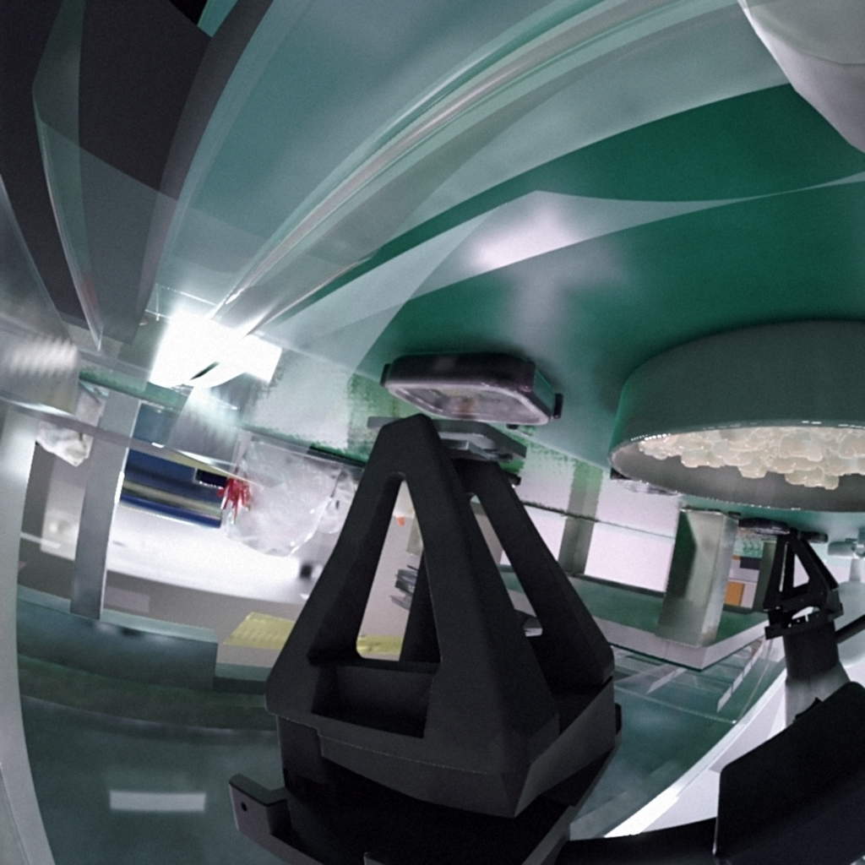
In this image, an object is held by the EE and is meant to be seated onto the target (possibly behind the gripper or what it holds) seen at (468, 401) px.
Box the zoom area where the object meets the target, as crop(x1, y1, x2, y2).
crop(270, 280, 580, 590)
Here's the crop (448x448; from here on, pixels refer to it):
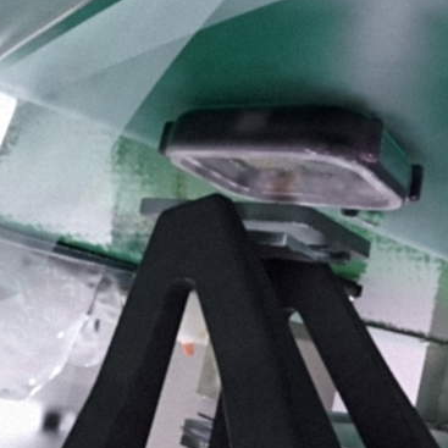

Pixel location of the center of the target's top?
(286, 176)

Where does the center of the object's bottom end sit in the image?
(257, 220)

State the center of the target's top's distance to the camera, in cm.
12.7 cm

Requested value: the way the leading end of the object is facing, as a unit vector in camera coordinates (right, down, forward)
[0.19, -0.97, 0.18]

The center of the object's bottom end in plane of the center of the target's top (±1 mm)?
no

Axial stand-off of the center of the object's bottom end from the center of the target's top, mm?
11 mm

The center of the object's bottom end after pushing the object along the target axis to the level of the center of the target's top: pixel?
(268, 168)

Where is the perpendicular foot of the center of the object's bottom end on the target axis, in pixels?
(275, 227)

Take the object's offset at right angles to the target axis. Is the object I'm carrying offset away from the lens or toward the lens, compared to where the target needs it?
It's offset toward the lens.

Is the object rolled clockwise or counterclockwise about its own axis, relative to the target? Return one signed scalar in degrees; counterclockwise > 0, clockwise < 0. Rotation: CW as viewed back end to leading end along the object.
1

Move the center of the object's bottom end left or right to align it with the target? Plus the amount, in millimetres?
4 mm right

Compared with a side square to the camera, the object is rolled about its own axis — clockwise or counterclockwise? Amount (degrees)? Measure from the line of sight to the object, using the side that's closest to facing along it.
34° counterclockwise

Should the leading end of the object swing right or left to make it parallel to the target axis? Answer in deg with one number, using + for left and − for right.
-1

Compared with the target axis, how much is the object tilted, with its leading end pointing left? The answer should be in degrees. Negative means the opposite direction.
1
